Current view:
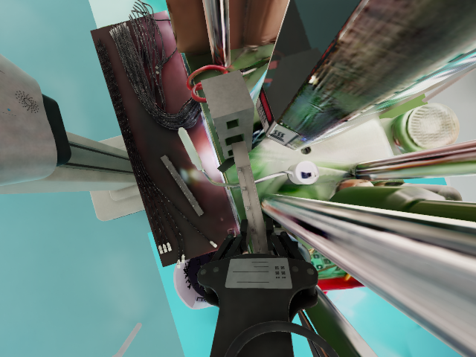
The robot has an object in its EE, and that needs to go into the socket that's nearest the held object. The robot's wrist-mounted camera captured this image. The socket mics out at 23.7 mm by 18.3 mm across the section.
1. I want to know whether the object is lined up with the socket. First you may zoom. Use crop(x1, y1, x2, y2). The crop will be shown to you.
crop(200, 110, 300, 210)
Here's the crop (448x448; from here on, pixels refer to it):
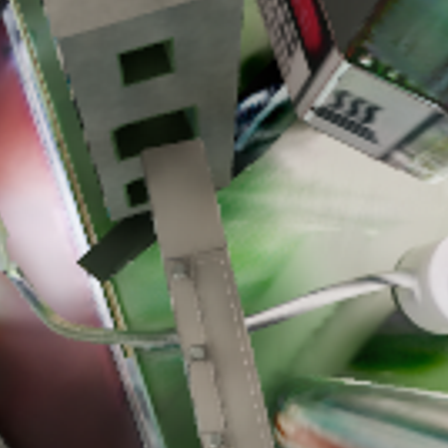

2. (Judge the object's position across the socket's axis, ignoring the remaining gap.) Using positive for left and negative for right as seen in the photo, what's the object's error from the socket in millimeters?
-3 mm

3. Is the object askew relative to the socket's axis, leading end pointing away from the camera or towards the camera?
towards

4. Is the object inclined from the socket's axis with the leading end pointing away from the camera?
no

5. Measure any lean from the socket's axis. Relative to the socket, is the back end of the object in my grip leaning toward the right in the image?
No

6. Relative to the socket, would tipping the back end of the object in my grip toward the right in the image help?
Yes
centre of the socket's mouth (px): (155, 133)
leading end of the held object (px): (171, 151)
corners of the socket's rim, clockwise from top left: (112, 128), (194, 104), (195, 137), (120, 160)
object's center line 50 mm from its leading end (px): (208, 318)
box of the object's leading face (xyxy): [139, 136, 202, 166]
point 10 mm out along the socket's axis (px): (165, 163)
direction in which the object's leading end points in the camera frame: [-0.20, -0.96, 0.21]
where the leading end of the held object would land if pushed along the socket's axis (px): (164, 130)
